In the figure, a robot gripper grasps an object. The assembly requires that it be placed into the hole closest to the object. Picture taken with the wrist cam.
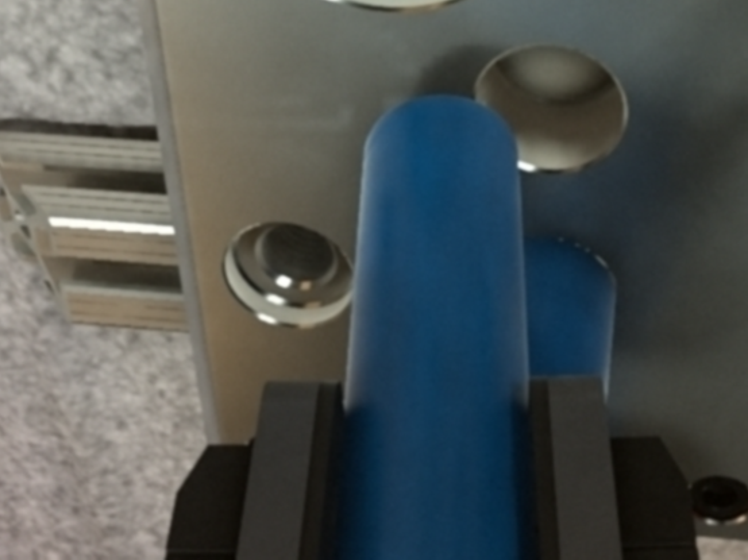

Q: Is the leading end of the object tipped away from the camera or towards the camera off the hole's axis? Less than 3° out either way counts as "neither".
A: towards
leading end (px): (441, 150)
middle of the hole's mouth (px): (548, 110)
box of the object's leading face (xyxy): [365, 91, 518, 205]
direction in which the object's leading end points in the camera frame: [-0.02, -0.62, 0.79]
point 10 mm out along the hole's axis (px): (540, 157)
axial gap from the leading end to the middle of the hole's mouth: 10 mm
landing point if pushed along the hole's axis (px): (455, 101)
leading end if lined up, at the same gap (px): (539, 159)
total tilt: 11°
